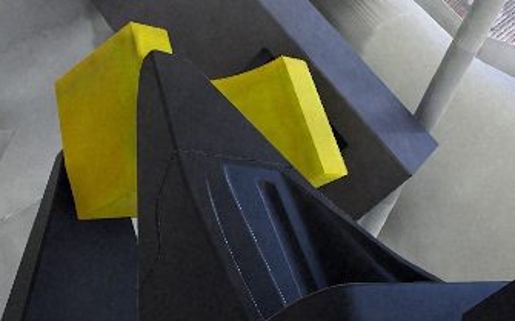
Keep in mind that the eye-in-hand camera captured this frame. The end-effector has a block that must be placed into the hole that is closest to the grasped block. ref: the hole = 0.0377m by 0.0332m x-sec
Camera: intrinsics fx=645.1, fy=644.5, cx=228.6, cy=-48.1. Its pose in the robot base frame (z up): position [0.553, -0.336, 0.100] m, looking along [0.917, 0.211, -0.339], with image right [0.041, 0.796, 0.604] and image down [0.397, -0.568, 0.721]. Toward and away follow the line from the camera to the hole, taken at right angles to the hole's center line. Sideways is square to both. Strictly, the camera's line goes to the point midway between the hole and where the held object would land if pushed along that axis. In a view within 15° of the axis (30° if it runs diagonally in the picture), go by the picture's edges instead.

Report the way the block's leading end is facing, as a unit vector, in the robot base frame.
[0.76, 0.54, 0.35]
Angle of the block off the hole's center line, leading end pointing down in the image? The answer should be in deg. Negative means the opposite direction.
21
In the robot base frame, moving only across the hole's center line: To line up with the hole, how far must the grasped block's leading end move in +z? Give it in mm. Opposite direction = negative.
-6.4
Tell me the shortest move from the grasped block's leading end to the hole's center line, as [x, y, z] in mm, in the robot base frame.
[7.3, -8.8, -6.4]
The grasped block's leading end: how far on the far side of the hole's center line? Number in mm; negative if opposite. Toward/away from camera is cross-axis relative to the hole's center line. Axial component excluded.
-12.3
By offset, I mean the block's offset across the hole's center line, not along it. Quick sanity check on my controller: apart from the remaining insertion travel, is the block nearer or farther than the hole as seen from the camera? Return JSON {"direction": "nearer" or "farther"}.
{"direction": "nearer"}
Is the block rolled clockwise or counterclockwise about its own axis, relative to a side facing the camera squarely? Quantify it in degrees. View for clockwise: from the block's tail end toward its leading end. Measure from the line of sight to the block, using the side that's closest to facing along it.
Counterclockwise, 28 deg
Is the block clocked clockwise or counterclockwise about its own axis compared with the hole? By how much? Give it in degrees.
Clockwise, 11 deg
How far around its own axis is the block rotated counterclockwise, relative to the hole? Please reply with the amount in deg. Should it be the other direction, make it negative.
-11
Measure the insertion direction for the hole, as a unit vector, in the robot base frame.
[0.77, 0.64, 0.00]
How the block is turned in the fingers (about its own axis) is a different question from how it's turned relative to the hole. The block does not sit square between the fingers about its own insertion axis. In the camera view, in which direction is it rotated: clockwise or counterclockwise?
Clockwise
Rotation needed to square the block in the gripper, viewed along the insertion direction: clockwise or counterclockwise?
Counterclockwise
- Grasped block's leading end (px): (286, 136)
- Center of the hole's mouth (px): (270, 126)
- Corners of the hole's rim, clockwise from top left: (263, 43), (348, 144), (277, 208), (202, 110)
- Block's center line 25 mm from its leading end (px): (223, 130)
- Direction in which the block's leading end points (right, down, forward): [0.68, 0.25, 0.69]
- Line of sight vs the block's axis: 38 deg
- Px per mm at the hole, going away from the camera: 2.8
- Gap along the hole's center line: 14.1 mm
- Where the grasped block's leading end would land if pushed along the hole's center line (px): (308, 121)
